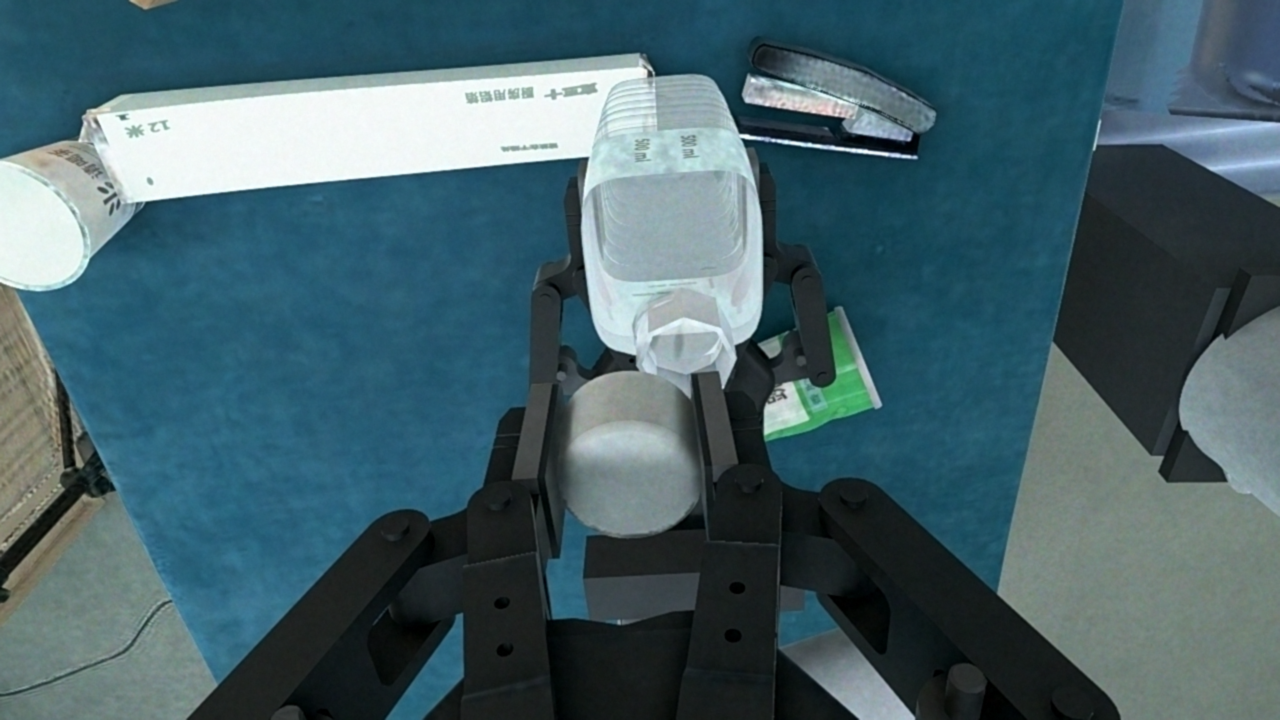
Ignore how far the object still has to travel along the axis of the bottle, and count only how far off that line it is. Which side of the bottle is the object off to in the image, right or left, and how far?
Left, 14.5 mm

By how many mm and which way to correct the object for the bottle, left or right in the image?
14.5 mm right

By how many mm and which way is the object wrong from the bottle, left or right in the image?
14.5 mm left
